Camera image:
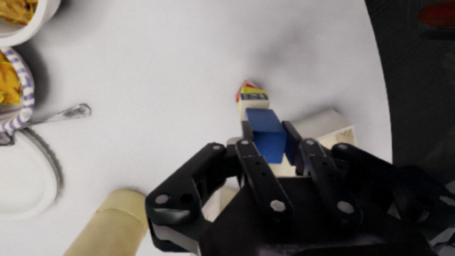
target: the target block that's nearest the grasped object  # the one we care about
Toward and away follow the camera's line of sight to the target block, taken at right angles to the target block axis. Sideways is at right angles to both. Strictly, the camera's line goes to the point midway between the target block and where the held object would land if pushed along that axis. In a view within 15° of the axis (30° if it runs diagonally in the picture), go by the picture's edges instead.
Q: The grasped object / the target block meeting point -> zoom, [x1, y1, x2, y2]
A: [210, 70, 310, 170]
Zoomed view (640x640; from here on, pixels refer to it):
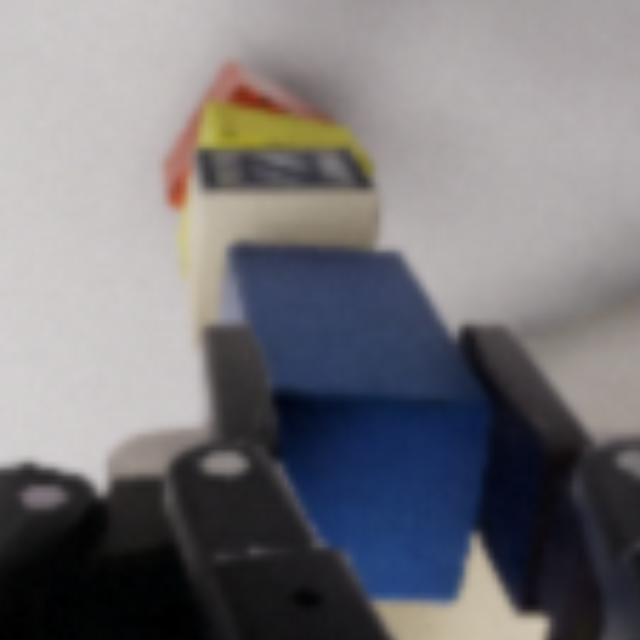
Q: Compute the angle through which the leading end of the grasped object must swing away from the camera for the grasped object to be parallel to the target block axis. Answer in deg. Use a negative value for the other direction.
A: 0
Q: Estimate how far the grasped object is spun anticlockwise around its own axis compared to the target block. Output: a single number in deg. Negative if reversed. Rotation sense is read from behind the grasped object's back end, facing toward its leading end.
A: -4
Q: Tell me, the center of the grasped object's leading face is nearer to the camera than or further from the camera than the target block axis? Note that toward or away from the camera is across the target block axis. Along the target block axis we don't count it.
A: Further
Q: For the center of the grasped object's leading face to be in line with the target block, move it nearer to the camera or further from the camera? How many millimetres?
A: Nearer, 9 mm
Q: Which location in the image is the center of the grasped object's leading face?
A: x=304, y=327
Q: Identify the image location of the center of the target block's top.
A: x=286, y=277
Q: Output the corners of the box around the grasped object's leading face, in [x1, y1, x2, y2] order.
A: [209, 239, 404, 411]
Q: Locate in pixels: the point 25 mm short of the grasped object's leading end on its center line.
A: x=326, y=391
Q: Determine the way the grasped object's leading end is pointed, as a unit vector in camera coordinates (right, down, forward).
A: [0.01, -0.41, 0.91]
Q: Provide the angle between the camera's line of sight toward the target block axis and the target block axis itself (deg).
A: 21 degrees
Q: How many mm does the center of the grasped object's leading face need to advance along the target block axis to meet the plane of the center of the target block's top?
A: Unclear from this far: about 0 to 17 mm. A closer look would help.
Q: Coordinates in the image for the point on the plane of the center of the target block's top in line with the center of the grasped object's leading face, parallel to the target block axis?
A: x=303, y=324
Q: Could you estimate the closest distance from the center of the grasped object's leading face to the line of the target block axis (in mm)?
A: 9 mm
